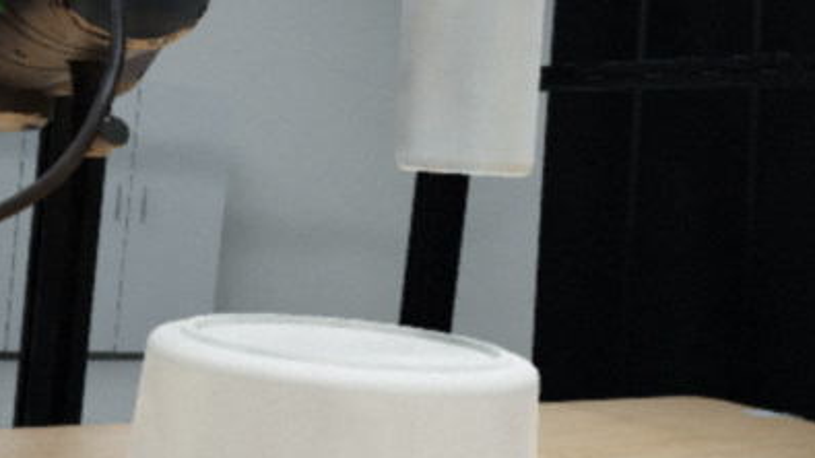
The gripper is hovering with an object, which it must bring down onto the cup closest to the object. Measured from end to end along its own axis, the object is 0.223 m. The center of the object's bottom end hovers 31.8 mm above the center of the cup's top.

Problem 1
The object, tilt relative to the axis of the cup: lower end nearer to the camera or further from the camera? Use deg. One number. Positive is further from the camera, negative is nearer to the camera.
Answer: 4
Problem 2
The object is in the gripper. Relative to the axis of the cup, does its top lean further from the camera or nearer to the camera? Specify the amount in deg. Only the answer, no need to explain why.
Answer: 4° nearer
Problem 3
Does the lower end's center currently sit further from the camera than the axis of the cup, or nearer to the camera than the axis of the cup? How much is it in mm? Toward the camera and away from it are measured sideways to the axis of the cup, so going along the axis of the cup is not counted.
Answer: Unclear from this view: somewhere between 1.0 mm further and 12.0 mm further. I'd look again from closer, or from another side.
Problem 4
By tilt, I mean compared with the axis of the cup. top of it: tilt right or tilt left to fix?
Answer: right
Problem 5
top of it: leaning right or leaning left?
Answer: left
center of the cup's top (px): (349, 346)
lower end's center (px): (463, 172)
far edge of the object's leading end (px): (460, 170)
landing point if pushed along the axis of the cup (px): (443, 349)
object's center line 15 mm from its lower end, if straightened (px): (473, 86)
